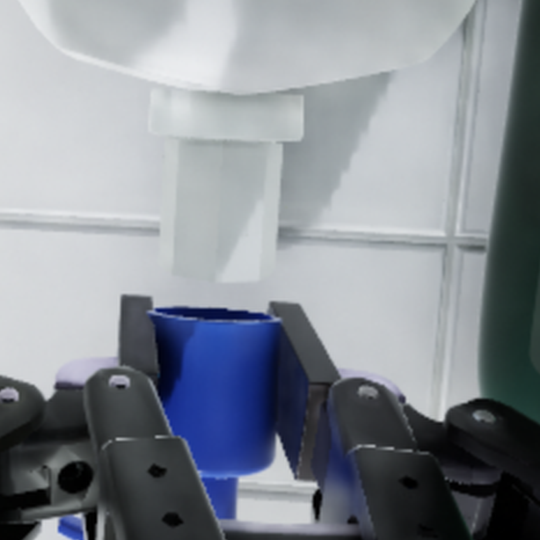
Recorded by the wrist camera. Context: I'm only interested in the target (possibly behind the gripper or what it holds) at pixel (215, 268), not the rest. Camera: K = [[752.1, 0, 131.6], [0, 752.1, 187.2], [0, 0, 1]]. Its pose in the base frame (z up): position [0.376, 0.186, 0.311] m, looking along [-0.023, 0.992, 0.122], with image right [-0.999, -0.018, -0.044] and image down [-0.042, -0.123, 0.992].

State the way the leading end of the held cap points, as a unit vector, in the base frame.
[-0.01, 0.18, -0.98]

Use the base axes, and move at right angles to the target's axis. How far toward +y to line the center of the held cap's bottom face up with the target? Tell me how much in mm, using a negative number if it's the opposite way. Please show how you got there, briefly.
Move to the right ≈ 0.0 mm, along [-0.99, -0.14, 0.00]
Move further from the camera ≈ 0.1 mm, along [-0.14, 0.99, 0.00]
y: 0.0 × -0.14 + 0.1 × 0.99 = 0.1 mm
=> 0.1

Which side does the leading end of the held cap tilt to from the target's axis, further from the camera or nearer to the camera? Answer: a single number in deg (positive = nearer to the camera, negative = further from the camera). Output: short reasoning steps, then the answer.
Leading end at [213, 313]
30 mm back along its center line: [206, 452]
If it were straight, that would be at [205, 443]
The difference has a component of 11.1 px nearer to the camera
At about 2.07 px/mm, that's 11.1 / 2.07 = 5.4 mm
Its tail end leans asin(5.4 / 30) = 10° that way, so its leading end points further from the camera
=> -10

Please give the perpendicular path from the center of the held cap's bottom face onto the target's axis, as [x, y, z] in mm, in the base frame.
[0.0, 0.1, 0.0]
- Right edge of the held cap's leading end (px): [283, 317]
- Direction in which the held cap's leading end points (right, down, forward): [0.05, -1.00, 0.06]
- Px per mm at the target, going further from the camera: 1.0
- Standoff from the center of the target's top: 10.1 mm
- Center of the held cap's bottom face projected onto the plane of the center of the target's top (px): [215, 268]
